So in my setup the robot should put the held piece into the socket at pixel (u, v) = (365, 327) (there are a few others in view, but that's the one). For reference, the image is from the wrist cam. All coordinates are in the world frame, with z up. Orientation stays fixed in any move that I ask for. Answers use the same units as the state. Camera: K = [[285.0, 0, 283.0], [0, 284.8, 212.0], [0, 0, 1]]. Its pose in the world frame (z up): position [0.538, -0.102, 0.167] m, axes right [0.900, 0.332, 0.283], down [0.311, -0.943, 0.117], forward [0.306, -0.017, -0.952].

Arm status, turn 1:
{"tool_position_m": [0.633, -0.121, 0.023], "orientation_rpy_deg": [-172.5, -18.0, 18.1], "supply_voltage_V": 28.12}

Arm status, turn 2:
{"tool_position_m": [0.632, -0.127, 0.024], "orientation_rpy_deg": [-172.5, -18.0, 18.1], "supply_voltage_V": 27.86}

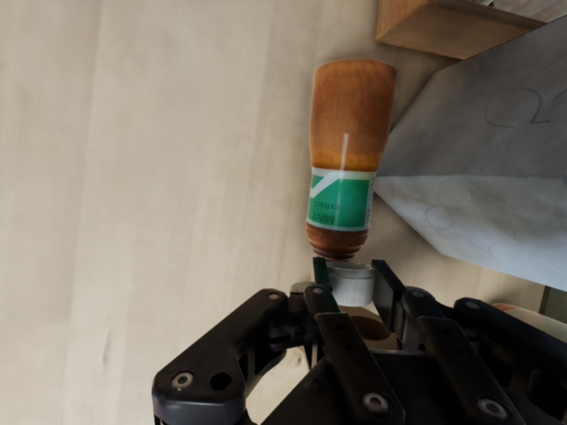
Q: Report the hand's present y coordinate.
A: -0.127 m

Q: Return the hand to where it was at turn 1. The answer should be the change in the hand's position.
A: [0.001, 0.006, -0.001]

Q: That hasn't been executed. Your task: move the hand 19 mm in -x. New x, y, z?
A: [0.613, -0.127, 0.024]
